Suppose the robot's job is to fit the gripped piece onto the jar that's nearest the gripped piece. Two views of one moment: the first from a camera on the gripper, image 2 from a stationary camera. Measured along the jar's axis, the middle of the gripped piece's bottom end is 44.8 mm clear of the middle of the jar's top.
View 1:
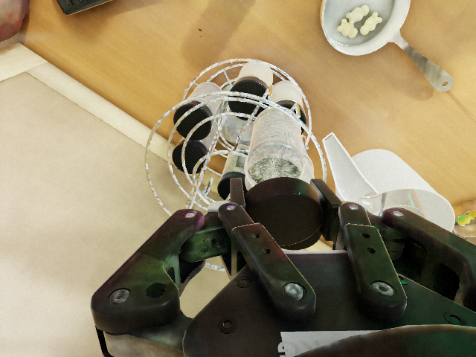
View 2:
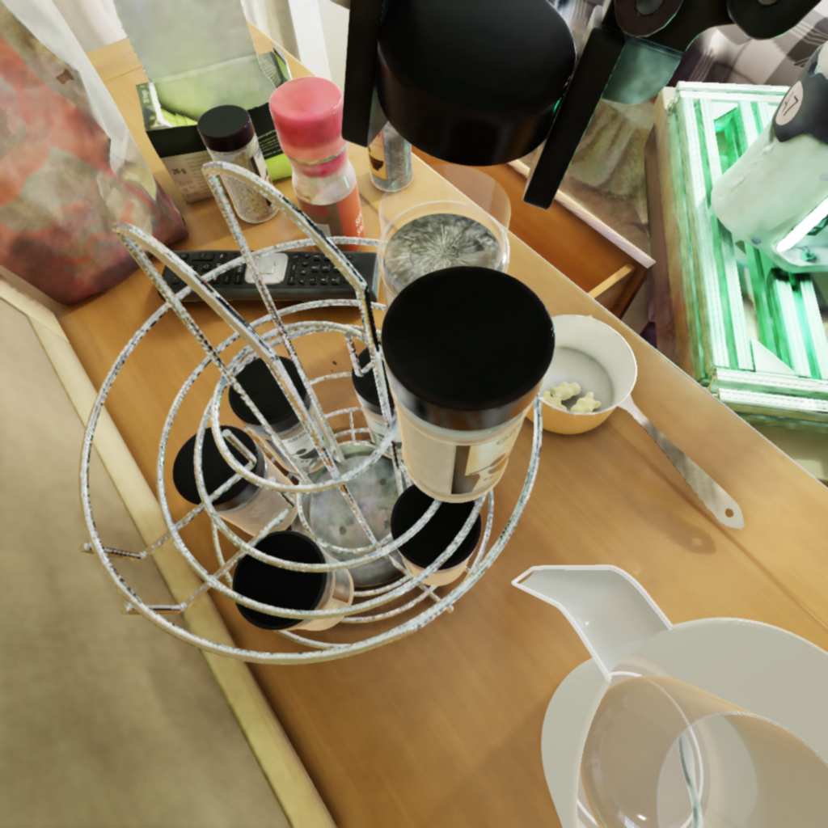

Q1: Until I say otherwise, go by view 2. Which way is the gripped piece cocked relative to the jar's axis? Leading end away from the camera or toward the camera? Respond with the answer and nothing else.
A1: Away
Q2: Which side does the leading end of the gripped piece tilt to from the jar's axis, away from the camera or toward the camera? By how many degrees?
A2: Away, 8°
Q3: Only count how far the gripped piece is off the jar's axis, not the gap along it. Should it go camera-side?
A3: Yes.
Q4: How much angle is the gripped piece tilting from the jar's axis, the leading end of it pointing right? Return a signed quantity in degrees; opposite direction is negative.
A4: -8
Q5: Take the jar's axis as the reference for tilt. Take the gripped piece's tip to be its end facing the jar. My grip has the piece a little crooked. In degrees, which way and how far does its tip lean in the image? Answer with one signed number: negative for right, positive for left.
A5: 8°
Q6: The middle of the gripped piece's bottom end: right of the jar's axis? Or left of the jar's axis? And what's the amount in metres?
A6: Right, 0.0049 m
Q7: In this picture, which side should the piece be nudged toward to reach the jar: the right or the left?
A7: It should be nudged toward the left.
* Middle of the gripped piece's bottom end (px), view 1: [279, 205]
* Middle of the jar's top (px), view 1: [274, 171]
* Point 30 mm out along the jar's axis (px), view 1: [272, 196]
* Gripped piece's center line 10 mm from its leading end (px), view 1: [281, 219]
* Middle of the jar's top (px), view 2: [443, 245]
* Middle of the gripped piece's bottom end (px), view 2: [468, 93]
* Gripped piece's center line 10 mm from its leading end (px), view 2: [477, 51]
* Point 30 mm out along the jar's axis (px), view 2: [445, 161]
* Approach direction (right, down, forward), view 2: [0.04, 0.43, 0.90]
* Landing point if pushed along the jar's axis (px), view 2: [458, 234]
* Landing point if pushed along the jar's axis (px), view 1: [280, 164]
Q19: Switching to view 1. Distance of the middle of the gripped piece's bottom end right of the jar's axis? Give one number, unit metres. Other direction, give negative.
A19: 0.0040
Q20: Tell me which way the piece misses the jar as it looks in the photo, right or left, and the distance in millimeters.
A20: Right, 4.0 millimeters
